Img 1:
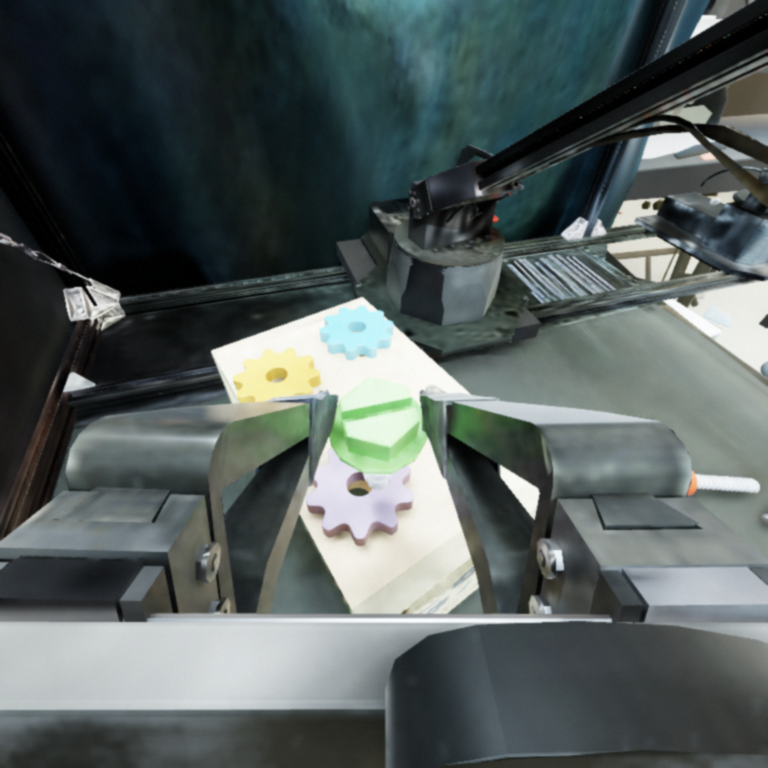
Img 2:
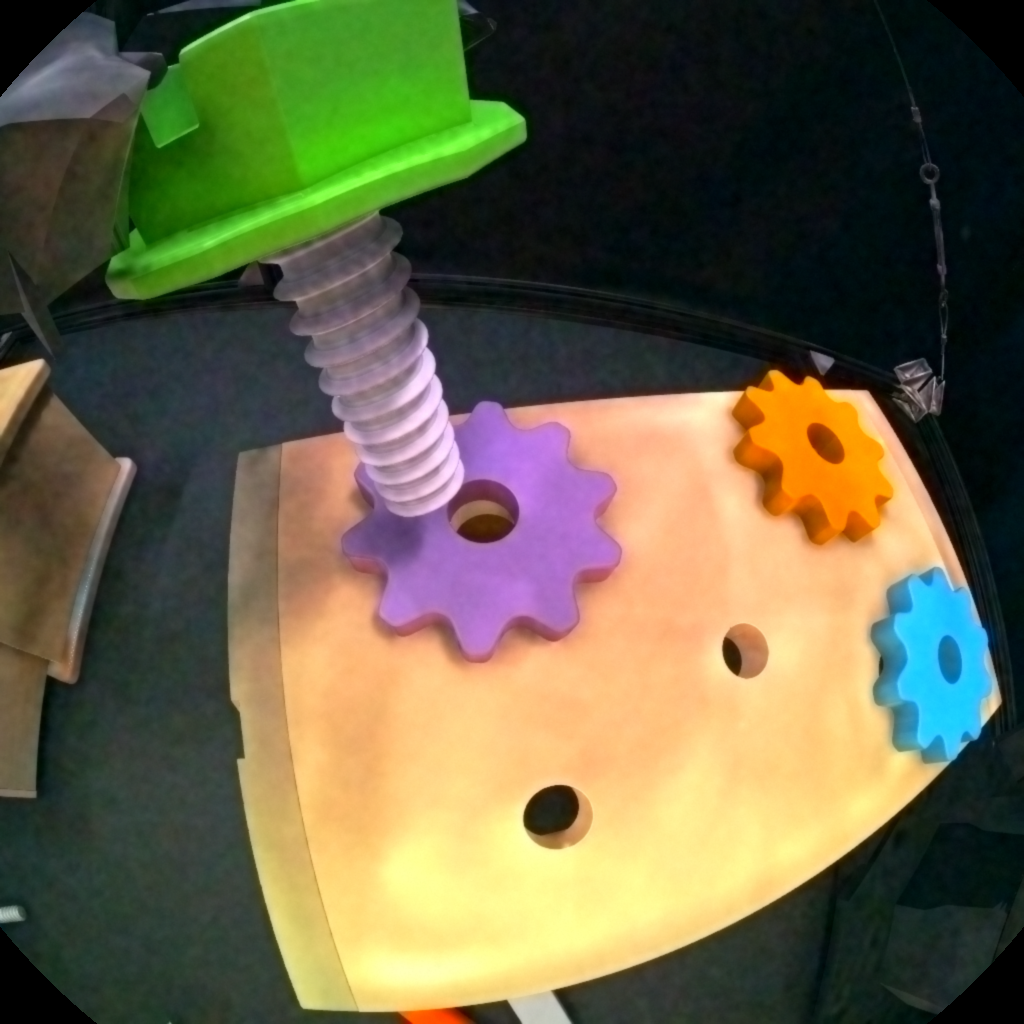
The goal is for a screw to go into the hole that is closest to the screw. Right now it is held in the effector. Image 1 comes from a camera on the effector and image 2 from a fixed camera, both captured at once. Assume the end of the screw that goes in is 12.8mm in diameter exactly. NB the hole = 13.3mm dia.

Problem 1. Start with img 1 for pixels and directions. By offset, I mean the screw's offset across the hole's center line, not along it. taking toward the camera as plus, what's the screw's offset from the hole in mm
+7 mm
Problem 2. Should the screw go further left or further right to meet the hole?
left
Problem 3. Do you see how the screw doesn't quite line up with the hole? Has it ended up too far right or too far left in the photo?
It's ended up too far right.
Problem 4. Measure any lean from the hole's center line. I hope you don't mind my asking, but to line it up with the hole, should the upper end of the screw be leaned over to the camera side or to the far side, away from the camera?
Far side
